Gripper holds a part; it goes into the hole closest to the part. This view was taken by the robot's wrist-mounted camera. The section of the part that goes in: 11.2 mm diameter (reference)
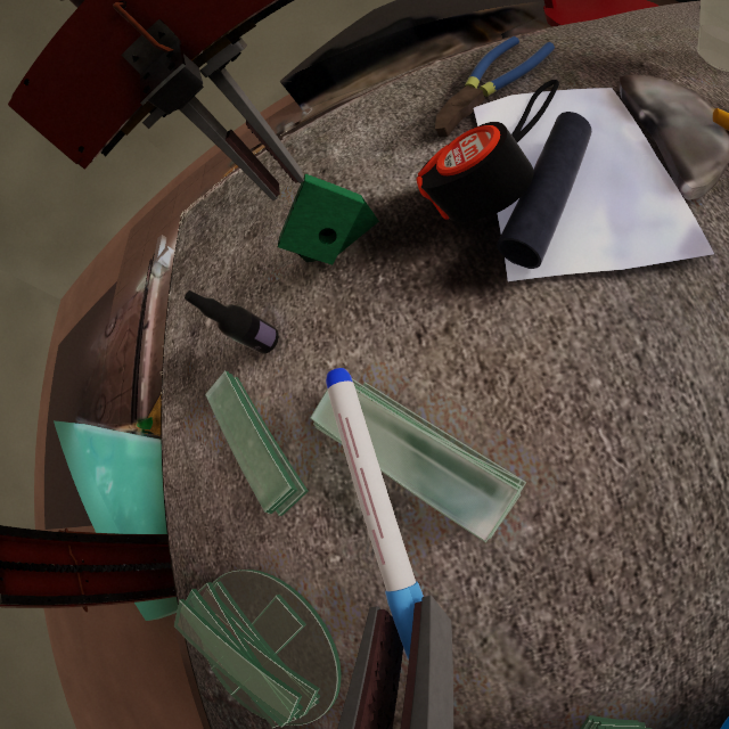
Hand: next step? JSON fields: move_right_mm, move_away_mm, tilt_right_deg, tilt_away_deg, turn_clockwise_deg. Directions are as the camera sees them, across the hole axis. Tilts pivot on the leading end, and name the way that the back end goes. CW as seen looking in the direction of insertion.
{"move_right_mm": 2.7, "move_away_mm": 2.1, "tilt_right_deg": -9, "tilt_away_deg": -19, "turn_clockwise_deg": 0}
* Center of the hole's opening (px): (327, 236)
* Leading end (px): (335, 369)
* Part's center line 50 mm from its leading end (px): (368, 482)
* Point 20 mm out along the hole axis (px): (328, 247)
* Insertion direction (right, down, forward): [-0.12, -0.69, 0.71]
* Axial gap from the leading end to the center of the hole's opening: 141.9 mm
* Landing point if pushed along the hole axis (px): (323, 234)
